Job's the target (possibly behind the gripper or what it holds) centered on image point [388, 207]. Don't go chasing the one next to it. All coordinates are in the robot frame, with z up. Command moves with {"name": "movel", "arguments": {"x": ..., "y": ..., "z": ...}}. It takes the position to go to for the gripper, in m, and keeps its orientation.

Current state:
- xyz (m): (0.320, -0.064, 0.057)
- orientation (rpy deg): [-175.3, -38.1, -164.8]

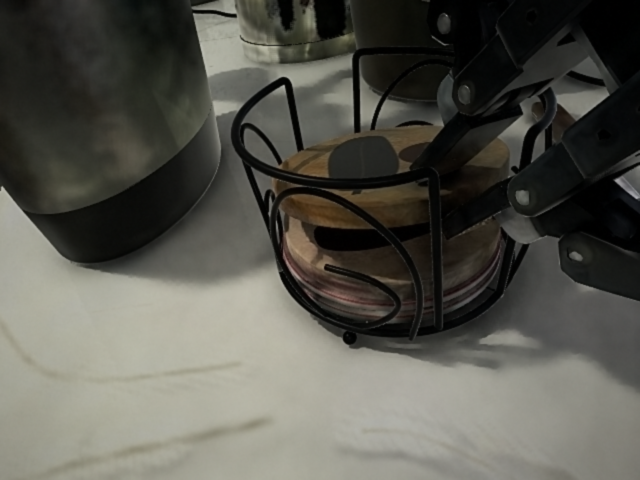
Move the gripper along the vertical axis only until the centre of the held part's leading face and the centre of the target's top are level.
{"name": "movel", "arguments": {"x": 0.320, "y": -0.064, "z": 0.041}}
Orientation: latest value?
[-175.3, -38.1, -164.8]
